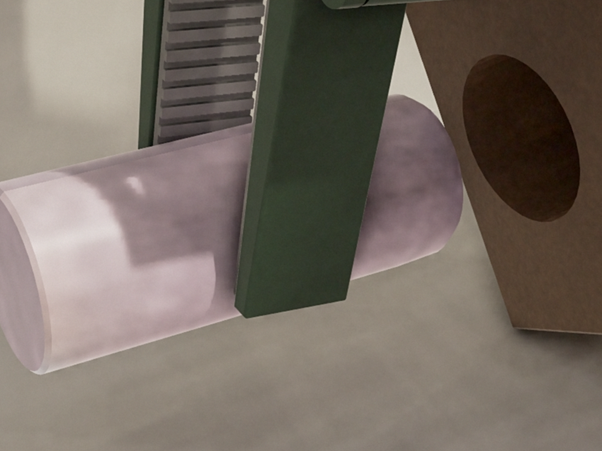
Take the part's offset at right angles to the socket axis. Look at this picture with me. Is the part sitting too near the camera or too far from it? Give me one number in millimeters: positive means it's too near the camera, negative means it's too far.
-12.3 mm
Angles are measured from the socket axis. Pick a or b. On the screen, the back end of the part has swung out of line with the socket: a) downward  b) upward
b
